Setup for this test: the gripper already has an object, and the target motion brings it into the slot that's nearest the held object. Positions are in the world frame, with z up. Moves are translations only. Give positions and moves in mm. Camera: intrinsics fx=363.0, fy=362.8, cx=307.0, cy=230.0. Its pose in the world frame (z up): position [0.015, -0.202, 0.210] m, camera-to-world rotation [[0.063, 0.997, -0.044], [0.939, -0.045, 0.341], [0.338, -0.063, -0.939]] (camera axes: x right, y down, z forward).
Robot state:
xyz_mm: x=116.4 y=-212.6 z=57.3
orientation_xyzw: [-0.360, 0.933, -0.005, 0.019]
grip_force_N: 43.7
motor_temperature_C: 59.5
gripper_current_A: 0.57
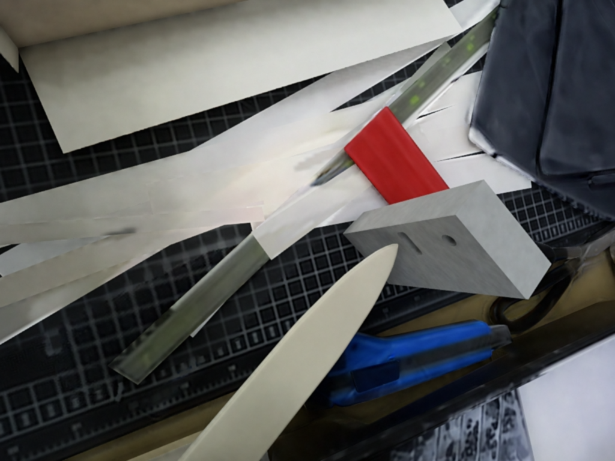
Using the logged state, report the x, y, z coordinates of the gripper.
x=116.4 y=-212.6 z=57.3
